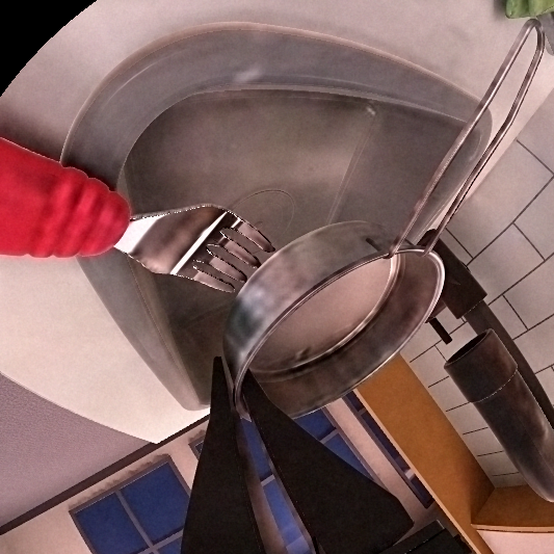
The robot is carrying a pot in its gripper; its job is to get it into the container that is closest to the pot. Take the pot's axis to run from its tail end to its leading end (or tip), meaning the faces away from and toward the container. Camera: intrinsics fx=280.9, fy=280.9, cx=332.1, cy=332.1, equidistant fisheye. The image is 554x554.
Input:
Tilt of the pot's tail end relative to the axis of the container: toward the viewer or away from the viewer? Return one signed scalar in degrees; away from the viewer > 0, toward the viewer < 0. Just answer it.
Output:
-14
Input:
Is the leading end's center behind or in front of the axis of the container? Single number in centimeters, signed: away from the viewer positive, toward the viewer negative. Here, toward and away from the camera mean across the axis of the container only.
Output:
-2.80
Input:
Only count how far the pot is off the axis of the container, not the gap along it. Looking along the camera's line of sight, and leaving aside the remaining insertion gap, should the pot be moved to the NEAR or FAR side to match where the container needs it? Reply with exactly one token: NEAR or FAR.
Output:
FAR
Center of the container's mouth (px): (312, 298)
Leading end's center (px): (318, 309)
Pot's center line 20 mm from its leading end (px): (344, 342)
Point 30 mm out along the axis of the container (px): (344, 341)
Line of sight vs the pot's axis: 59 degrees
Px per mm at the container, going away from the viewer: 0.6
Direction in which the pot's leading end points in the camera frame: [-0.54, -0.72, 0.44]
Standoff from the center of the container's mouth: 1.60 cm
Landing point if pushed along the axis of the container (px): (299, 283)
